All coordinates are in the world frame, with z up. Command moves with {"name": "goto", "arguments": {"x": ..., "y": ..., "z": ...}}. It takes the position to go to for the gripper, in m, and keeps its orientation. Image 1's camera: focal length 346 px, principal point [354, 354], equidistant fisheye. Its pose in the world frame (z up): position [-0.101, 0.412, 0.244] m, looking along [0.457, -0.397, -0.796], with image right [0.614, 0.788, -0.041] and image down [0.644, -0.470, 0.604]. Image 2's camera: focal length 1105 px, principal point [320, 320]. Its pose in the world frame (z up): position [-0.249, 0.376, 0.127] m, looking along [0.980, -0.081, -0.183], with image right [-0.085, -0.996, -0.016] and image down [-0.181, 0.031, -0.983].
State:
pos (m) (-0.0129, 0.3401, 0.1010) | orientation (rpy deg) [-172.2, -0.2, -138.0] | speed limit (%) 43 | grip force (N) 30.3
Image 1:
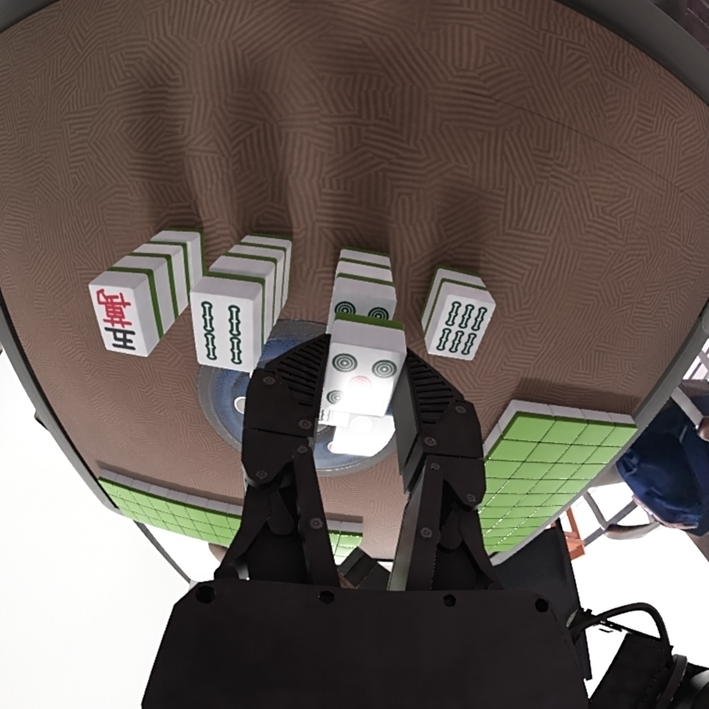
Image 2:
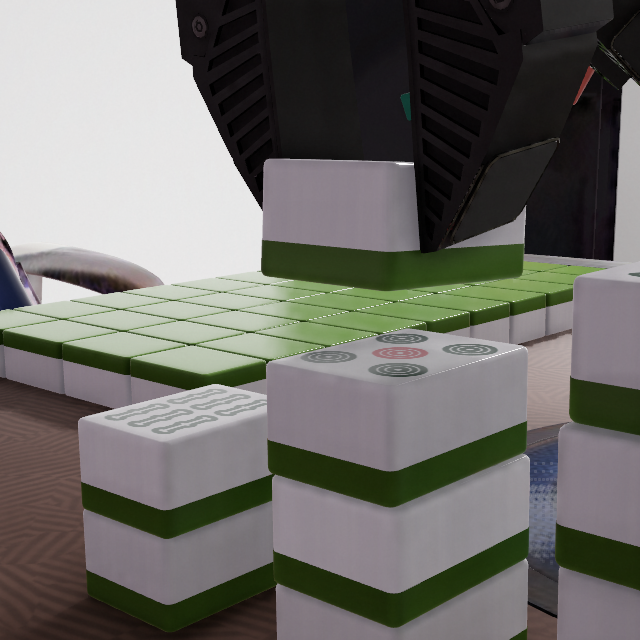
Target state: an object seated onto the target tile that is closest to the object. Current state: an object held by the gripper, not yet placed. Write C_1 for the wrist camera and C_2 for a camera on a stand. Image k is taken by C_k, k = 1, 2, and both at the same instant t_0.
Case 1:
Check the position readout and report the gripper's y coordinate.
0.3401
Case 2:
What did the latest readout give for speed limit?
43%
